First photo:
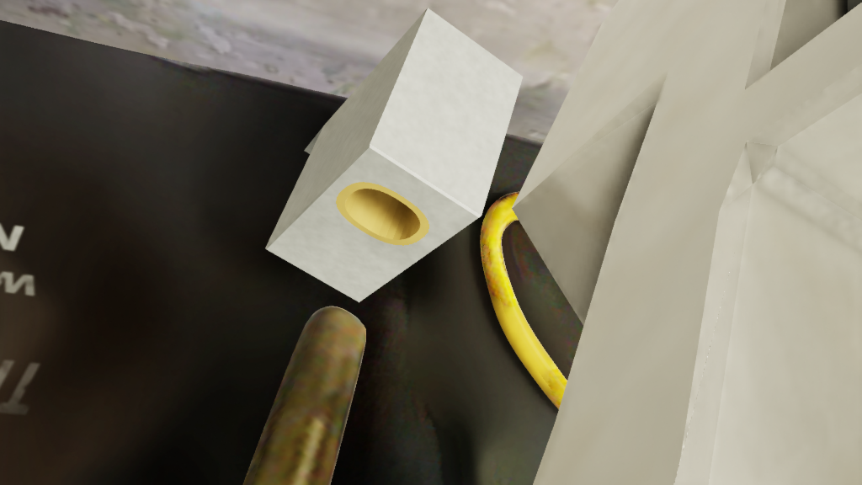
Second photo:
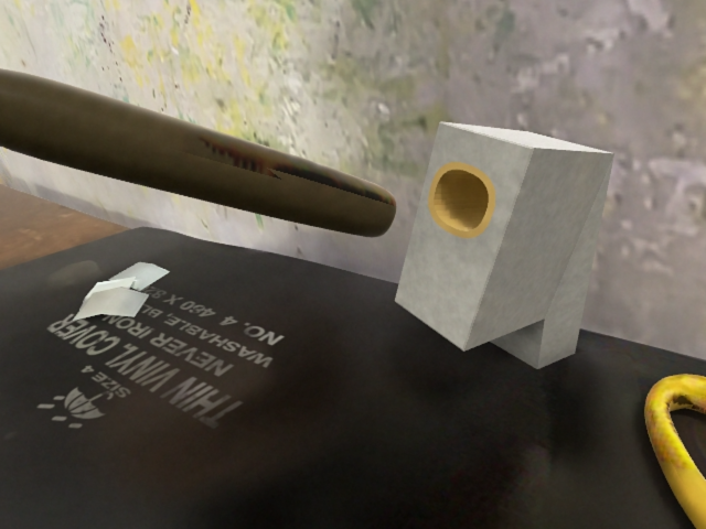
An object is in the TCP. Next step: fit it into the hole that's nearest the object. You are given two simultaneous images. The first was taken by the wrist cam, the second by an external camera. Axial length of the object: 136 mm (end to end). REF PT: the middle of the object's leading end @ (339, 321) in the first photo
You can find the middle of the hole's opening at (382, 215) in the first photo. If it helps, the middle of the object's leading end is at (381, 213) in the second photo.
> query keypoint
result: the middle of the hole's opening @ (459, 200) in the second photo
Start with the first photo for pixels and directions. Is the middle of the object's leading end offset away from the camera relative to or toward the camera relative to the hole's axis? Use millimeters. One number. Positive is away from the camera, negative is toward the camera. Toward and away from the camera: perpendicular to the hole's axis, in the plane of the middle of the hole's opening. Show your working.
The first photo: leading end at (339, 321), hole at (382, 215)
The second photo: leading end at (381, 213), hole at (459, 200)
Let g be the gap along the axis, d the offset away from the first photo's camera, and s the offset to the right in the first photo
s ≈ -0.3 mm
In the first photo it looks 22.8 mm out along the axis: 0.82 g + 0.58 d = 22.8
In the second photo it looks 1.9 mm across the axis (down is positive): 1.0 d + 0.07 s = 1.9
Solving: g = 26.4 mm, d = 1.9 mm
=> 1.9
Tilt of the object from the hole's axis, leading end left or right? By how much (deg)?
3 degrees left
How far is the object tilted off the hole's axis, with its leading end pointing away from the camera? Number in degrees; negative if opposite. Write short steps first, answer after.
If it were straight, the object would be seen about 62° from end-on
It's seen about 48° from end-on
Its tail end leans 62 - 48 = 14° toward the camera, so its leading end points away from the camera
=> 14
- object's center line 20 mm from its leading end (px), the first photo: (313, 401)
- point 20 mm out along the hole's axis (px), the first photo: (353, 290)
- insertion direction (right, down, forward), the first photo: [0.26, -0.78, 0.57]
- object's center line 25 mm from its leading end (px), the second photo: (285, 186)
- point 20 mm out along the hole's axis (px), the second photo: (404, 203)
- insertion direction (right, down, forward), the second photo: [0.78, -0.13, 0.62]
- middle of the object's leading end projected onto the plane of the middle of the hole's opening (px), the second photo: (458, 207)
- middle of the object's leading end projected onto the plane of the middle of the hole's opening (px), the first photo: (379, 219)
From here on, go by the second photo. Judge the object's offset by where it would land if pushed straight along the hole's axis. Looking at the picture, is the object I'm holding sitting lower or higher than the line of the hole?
lower
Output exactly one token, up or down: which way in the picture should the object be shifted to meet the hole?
up
